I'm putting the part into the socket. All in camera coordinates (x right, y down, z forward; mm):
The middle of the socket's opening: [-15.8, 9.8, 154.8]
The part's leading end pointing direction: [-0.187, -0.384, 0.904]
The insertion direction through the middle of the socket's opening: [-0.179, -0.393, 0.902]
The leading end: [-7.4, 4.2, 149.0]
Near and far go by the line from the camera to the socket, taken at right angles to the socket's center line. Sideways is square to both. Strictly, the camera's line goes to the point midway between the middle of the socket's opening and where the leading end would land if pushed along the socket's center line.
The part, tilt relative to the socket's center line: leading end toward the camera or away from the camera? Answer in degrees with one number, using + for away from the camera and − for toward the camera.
0
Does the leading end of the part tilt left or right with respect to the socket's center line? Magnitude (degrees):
Left, 1 deg
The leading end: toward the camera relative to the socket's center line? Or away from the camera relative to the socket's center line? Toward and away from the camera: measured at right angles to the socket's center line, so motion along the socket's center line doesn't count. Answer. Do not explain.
Toward
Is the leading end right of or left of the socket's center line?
Right
